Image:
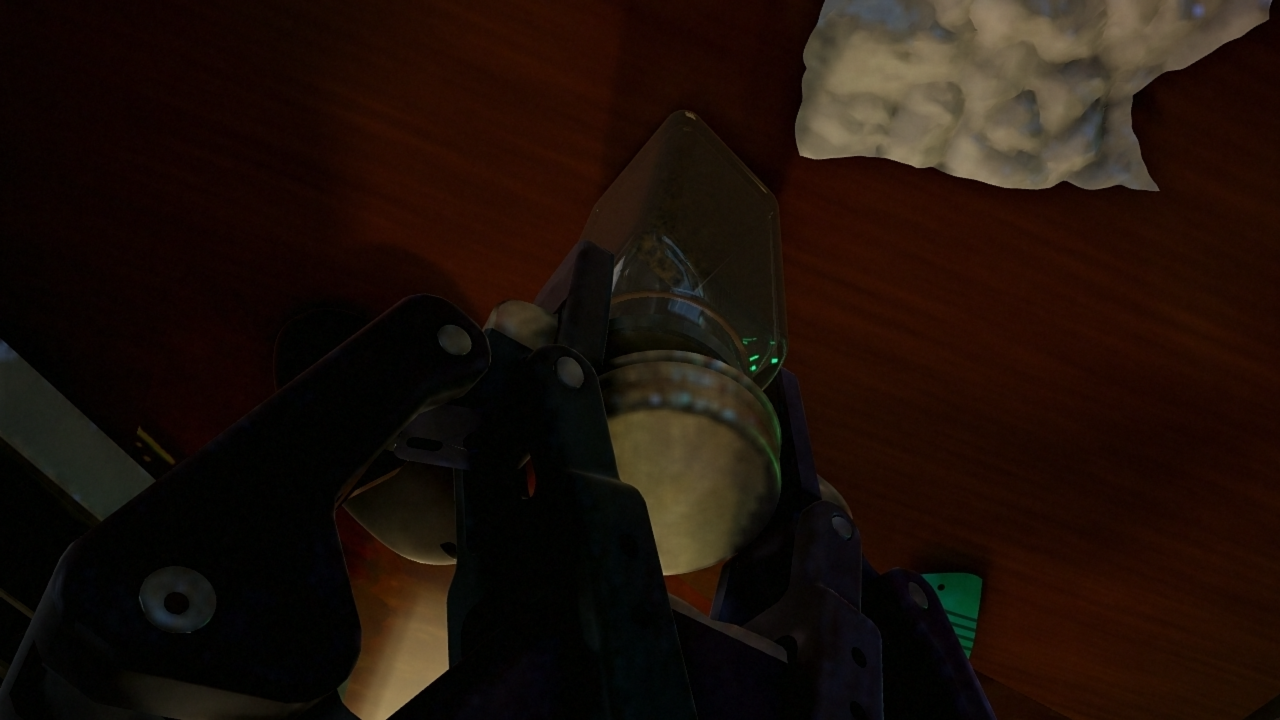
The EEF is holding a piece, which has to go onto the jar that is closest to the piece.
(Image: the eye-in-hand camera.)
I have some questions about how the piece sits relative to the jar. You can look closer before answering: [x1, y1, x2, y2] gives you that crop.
[430, 220, 820, 610]
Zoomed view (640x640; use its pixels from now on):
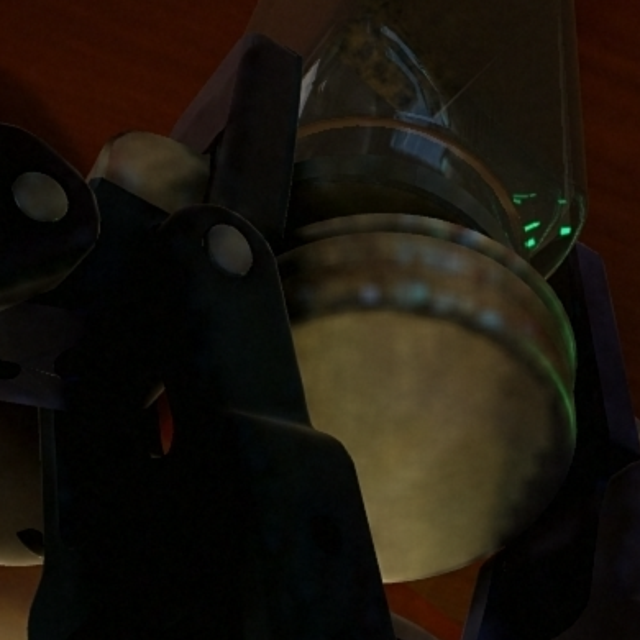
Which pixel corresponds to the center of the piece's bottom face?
[378, 376]
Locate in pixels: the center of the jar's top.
[349, 336]
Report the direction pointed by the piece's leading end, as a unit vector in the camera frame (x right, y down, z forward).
[0.02, -0.63, 0.78]
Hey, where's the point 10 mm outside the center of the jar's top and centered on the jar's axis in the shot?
[342, 394]
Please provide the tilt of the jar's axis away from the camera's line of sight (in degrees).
39°
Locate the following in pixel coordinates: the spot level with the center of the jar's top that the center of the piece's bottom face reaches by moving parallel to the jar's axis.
[380, 349]
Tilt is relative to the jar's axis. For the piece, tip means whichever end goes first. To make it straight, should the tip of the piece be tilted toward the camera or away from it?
The tip should be tilted 5° away from the camera.
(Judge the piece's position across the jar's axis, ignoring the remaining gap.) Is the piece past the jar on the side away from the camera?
Yes
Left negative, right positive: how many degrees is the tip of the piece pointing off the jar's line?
-4°
